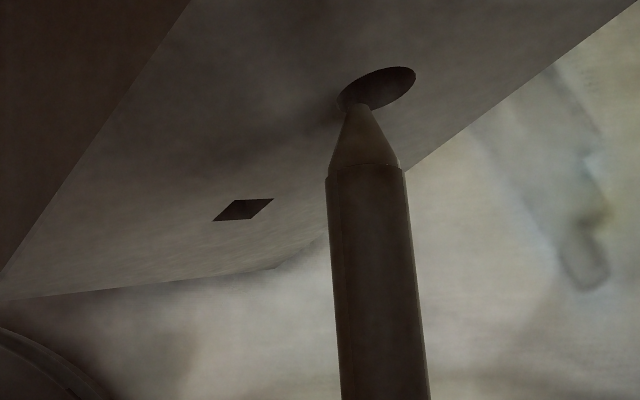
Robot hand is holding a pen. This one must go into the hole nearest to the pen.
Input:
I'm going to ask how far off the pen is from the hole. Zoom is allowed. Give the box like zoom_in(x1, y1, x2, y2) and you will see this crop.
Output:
zoom_in(220, 0, 590, 370)
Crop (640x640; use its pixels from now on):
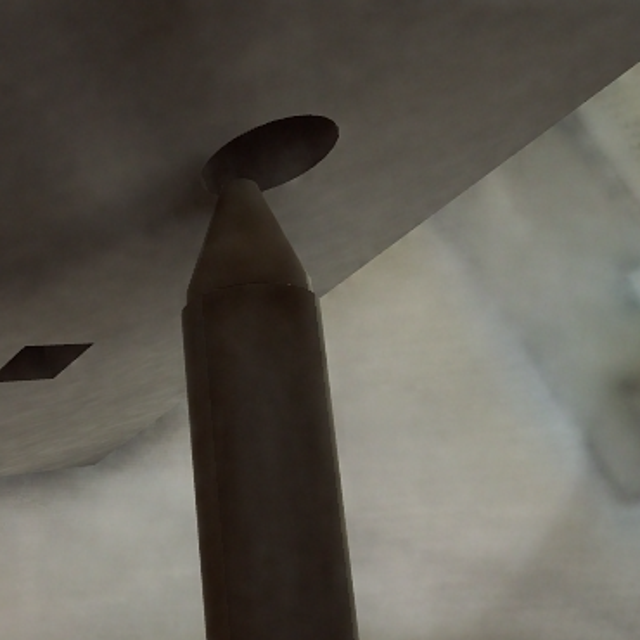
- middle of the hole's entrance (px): (269, 157)
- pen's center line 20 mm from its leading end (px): (258, 393)
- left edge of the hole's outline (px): (201, 185)
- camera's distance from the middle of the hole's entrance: 11.9 cm
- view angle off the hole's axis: 65 deg
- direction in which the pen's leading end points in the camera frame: [-0.07, -0.94, 0.33]
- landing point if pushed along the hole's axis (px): (233, 170)
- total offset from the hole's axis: 3.4 mm
